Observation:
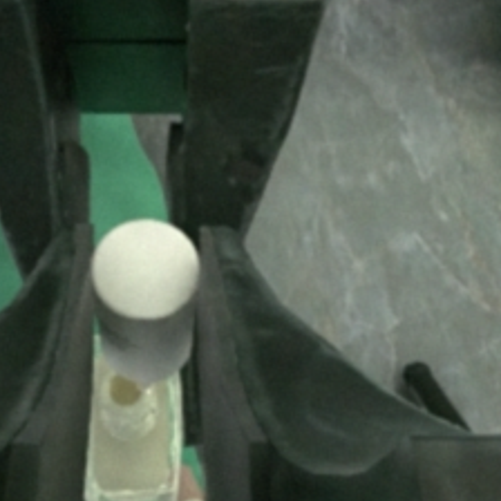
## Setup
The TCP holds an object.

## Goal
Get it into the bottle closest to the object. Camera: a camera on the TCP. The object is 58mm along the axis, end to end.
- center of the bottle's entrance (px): (125, 388)
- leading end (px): (146, 384)
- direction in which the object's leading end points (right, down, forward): [0.00, 0.43, 0.90]
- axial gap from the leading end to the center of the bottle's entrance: 2 mm
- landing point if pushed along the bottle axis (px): (147, 388)
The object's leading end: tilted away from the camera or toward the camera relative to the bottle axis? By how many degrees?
away, 4°
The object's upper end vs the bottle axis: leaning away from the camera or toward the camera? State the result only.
toward
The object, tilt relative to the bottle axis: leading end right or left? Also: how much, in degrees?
left, 1°
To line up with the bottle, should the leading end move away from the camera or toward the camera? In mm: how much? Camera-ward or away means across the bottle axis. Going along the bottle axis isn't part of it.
0 mm
